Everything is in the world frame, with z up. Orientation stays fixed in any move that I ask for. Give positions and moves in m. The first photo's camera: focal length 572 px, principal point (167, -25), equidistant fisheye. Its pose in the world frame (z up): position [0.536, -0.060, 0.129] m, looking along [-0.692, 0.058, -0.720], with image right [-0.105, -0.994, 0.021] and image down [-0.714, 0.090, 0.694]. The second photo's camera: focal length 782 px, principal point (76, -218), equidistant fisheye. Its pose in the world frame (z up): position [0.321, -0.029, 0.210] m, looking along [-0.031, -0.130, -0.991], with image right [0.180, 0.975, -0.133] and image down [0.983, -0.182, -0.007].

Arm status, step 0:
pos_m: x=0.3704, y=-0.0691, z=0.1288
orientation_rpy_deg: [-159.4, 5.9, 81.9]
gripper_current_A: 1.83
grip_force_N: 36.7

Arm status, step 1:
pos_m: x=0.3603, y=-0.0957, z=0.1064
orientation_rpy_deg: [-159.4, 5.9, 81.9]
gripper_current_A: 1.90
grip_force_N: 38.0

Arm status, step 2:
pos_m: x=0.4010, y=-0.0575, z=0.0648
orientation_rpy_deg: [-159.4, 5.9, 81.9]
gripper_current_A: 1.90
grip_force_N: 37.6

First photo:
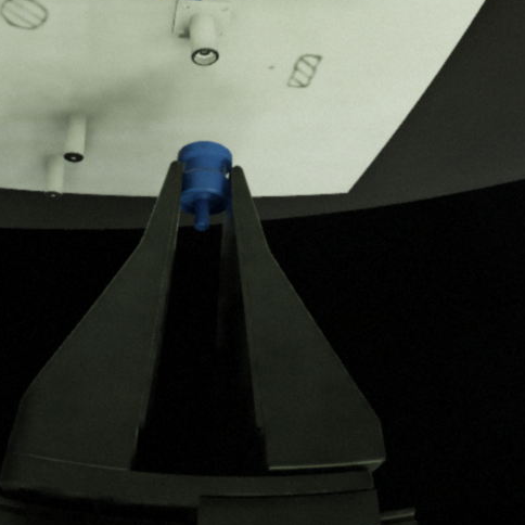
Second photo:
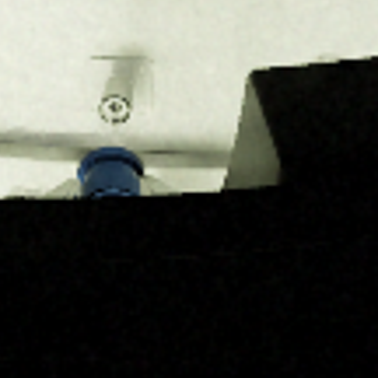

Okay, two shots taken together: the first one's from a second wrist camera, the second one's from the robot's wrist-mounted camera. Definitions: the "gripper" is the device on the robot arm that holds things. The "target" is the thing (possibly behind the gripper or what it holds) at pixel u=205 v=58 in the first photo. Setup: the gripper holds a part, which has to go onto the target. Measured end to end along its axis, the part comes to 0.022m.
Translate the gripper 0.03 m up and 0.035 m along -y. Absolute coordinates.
x=0.4010, y=-0.0925, z=0.0948
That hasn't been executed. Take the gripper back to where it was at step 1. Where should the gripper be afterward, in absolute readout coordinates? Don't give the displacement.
x=0.3603, y=-0.0957, z=0.1064
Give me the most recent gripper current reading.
1.90 A
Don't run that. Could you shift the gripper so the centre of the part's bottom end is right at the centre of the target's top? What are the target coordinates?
x=0.4005, y=-0.0596, z=0.0313
